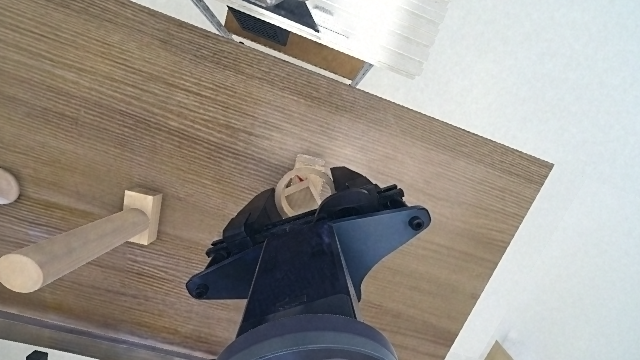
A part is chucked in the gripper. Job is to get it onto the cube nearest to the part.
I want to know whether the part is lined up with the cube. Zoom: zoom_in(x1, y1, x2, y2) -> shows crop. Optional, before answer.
zoom_in(240, 130, 360, 250)
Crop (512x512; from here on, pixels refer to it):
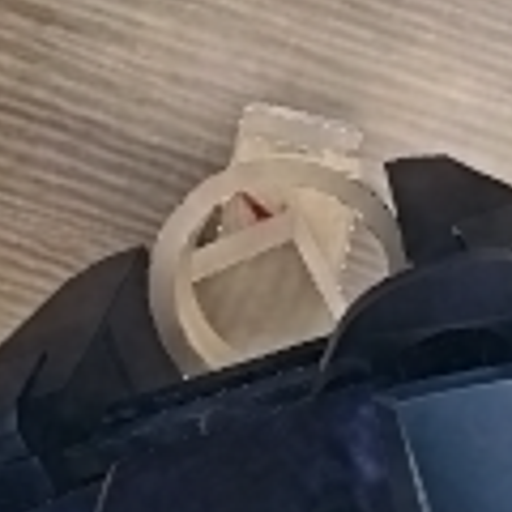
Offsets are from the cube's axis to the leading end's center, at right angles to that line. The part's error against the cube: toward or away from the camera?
Toward
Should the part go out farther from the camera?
Yes
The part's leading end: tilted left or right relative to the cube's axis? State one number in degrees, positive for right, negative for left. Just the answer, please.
2
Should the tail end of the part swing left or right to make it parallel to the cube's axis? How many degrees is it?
Right, 2°
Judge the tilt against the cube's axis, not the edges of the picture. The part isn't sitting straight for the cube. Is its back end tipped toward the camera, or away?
Toward
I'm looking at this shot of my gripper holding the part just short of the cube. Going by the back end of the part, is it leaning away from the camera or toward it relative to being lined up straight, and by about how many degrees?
Toward the camera, 5°
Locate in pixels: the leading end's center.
(287, 273)
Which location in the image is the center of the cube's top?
(257, 332)
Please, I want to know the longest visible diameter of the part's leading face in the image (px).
243 px
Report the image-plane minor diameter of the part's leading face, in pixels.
233 px
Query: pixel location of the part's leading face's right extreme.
(407, 292)
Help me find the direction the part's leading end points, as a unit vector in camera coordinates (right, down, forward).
[-0.01, -0.10, 0.99]
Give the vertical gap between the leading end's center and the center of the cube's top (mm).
12.2 mm
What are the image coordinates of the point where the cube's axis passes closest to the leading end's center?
(253, 355)
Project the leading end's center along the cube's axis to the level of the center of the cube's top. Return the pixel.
(289, 255)
